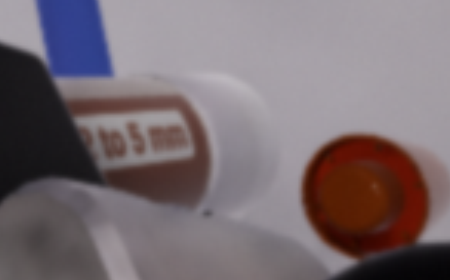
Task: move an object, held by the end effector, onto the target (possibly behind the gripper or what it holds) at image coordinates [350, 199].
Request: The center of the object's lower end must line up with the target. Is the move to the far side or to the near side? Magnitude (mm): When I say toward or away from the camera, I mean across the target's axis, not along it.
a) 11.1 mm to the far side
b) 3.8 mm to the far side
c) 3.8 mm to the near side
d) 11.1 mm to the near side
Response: c

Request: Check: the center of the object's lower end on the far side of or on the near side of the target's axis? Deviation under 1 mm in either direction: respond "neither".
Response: far side

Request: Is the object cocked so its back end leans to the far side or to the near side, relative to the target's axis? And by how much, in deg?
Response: far side, 1.5 deg

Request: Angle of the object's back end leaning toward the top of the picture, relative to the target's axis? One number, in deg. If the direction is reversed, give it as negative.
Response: -1.2

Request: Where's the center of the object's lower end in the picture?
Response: (212, 145)

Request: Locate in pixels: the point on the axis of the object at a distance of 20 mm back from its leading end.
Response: (125, 157)

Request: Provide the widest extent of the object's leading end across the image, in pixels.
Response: 148 px

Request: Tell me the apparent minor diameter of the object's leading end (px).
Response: 131 px

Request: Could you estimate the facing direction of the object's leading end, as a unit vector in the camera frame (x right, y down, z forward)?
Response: [0.64, 0.04, 0.77]

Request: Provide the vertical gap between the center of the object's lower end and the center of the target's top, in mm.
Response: 32.9 mm

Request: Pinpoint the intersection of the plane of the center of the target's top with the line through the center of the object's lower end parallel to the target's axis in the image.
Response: (311, 137)

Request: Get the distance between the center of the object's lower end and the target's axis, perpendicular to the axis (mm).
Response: 10.5 mm
